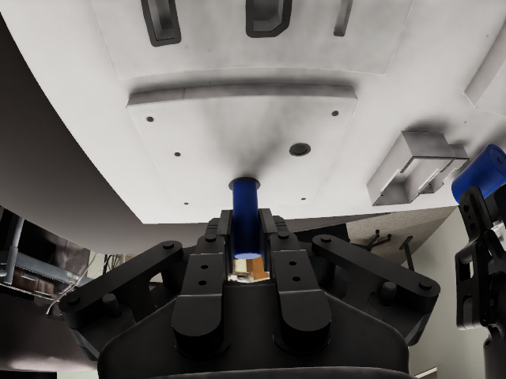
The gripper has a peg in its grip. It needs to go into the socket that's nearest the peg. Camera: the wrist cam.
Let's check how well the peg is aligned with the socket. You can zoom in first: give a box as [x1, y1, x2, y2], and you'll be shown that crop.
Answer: [200, 140, 330, 270]
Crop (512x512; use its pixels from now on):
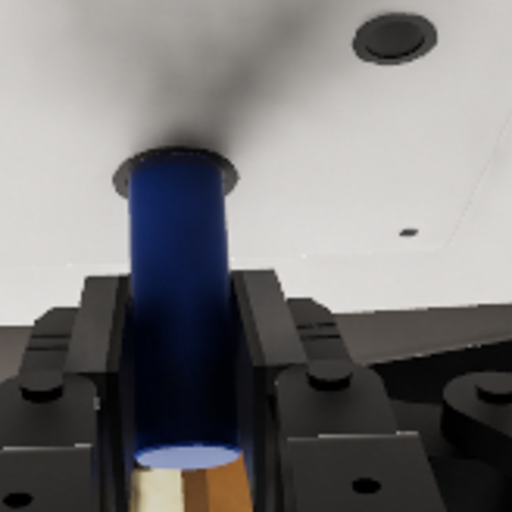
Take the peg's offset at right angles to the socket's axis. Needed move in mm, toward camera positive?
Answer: -3 mm
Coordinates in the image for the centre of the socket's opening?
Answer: (176, 180)
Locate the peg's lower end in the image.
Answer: (175, 174)
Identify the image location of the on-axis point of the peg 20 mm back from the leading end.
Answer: (180, 283)
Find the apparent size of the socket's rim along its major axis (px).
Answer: 100
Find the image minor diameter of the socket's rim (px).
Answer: 50
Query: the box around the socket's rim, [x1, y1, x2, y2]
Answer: [125, 154, 226, 205]
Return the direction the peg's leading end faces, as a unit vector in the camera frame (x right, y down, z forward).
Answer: [-0.05, -0.88, 0.47]
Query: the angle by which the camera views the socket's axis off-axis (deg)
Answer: 59
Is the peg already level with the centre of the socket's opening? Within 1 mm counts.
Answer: Yes
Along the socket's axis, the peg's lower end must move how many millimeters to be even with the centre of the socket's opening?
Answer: 0 mm
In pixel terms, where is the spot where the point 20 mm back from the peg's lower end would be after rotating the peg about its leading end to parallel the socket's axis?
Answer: (180, 281)
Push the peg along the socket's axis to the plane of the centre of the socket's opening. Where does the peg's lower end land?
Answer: (175, 172)
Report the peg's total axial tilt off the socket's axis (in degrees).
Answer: 2
